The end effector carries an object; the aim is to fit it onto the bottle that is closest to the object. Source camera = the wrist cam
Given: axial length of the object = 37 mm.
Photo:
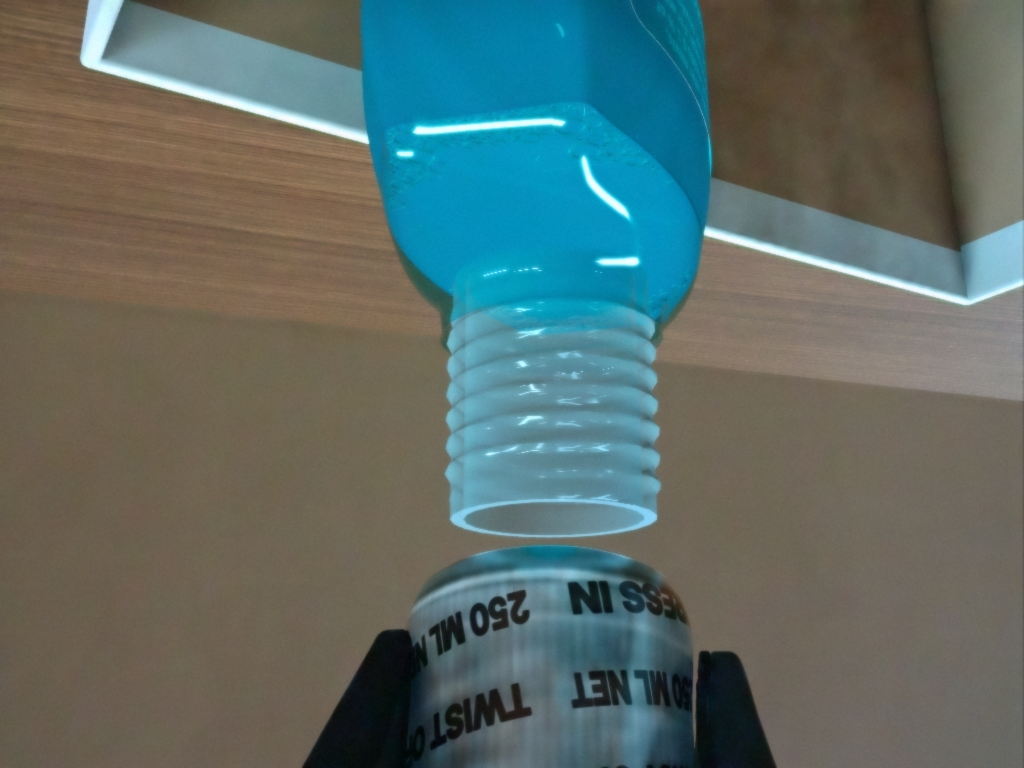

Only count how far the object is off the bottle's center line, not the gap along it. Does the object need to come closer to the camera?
Yes.
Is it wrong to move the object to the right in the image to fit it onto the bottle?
No
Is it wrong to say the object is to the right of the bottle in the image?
Yes
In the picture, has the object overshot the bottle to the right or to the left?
It has overshot to the left.
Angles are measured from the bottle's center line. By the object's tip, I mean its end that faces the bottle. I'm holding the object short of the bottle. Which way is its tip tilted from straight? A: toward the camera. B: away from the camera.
B
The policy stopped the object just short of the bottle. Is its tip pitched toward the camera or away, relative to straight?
Its tip is pitched away from the camera.
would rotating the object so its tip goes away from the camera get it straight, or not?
no
